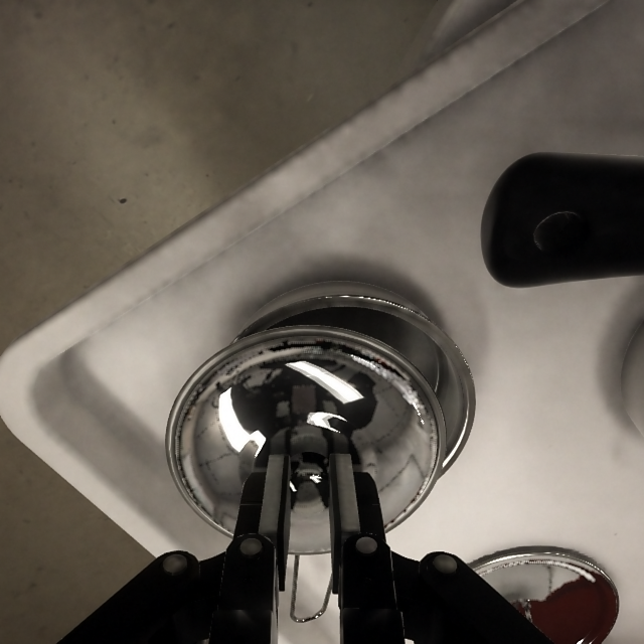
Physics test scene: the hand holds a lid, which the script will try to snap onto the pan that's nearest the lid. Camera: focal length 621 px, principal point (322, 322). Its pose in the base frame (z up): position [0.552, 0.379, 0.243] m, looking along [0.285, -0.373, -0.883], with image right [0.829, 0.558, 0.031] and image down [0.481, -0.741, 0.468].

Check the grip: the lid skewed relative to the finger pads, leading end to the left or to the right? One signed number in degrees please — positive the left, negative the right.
2

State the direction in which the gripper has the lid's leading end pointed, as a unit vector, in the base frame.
[0.01, -0.04, -1.00]

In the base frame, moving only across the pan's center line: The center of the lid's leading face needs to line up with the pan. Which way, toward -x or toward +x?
+x

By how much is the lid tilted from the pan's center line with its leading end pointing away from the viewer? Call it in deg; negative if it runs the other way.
2

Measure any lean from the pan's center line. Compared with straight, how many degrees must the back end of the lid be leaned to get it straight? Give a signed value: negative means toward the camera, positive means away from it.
+2°

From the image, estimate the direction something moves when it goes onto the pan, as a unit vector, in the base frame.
[0.00, 0.00, -1.00]

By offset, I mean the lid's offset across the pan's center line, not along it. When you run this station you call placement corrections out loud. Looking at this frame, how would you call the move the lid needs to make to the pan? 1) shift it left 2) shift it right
2
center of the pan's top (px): (340, 417)
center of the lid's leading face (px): (307, 448)
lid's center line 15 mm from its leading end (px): (308, 477)
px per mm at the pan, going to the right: 2.8
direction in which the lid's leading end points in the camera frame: [-0.04, -0.44, 0.90]
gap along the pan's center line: 15.6 mm
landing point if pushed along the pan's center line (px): (306, 420)
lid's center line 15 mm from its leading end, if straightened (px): (307, 478)
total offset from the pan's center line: 12.3 mm
